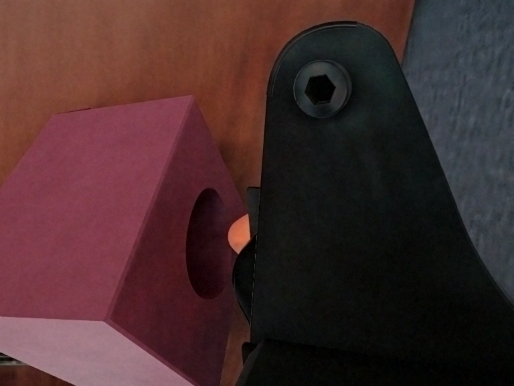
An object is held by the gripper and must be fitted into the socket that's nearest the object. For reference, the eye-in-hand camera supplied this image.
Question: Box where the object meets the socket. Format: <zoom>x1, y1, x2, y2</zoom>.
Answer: <zoom>60, 80, 320, 340</zoom>
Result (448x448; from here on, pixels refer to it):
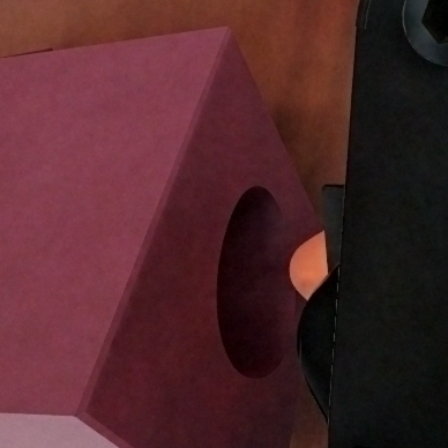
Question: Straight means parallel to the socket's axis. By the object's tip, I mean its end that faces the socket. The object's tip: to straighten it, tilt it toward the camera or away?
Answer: Toward, by 5°.
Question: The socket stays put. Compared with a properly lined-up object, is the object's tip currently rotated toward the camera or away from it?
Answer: The tip is rotated 5° away from the camera.
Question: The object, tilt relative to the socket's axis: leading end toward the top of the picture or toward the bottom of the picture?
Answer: Up
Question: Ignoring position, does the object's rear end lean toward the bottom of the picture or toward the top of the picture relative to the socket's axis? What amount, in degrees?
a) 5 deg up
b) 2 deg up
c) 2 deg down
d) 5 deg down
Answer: d
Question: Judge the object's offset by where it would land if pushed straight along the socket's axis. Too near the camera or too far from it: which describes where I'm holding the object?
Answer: Too near the camera.
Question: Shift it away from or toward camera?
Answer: Away
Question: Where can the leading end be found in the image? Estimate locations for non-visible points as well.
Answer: [292, 267]
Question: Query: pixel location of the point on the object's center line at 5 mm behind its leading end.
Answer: [318, 269]
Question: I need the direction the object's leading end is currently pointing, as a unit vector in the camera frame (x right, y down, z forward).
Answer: [-0.93, -0.03, 0.38]
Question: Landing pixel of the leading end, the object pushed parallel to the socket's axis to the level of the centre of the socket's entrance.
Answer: [257, 268]
